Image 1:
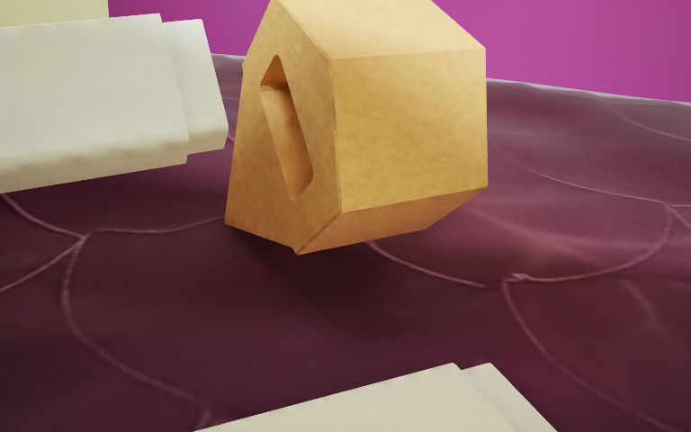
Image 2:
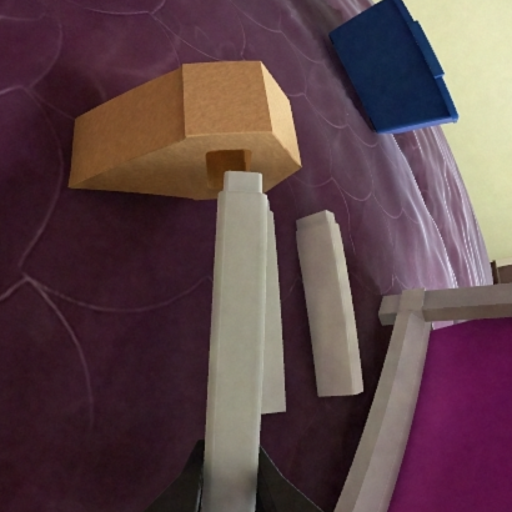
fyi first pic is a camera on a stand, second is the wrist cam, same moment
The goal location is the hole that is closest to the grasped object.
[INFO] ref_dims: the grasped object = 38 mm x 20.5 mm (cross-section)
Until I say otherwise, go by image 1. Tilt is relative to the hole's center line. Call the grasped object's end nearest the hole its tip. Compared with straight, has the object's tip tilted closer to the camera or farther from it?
Closer to the camera.
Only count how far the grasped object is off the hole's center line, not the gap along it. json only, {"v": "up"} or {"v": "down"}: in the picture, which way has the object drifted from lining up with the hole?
{"v": "up"}
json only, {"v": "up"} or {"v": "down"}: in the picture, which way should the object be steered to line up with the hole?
{"v": "down"}
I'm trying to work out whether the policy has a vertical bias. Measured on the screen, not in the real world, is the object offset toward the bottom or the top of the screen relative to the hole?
Top
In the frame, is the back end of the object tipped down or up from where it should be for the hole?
down
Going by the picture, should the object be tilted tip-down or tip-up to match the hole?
tip-down
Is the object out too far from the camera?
Yes
